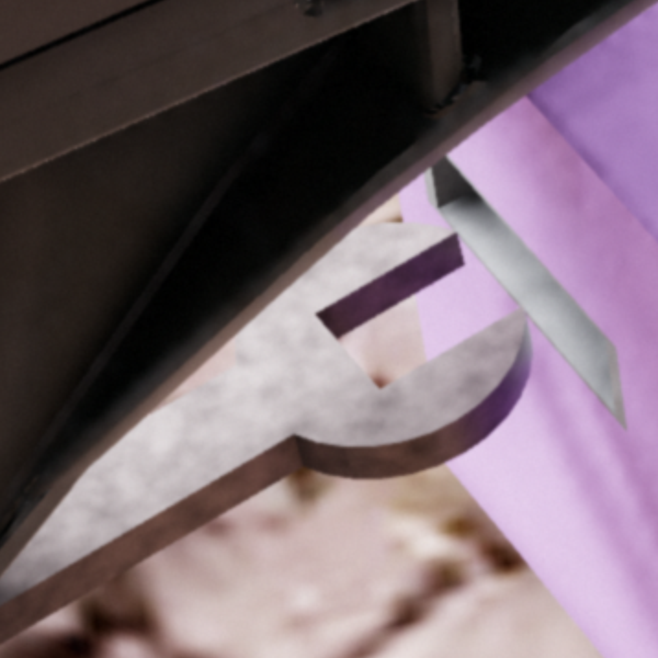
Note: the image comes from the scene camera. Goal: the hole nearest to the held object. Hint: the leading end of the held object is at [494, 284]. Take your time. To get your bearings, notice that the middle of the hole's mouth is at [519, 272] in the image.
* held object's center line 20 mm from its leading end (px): [278, 410]
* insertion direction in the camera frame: [0.86, -0.43, 0.28]
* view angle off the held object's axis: 75°
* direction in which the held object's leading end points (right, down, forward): [0.84, -0.49, 0.25]
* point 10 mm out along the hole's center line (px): [410, 327]
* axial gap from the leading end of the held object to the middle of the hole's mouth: 2.4 mm
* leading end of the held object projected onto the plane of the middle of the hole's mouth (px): [519, 271]
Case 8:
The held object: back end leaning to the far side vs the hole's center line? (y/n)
yes
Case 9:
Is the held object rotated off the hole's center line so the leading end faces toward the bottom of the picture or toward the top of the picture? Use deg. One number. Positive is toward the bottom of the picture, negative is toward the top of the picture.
-3
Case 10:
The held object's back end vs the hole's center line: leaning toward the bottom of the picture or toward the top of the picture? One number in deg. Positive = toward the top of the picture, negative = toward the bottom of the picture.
-3
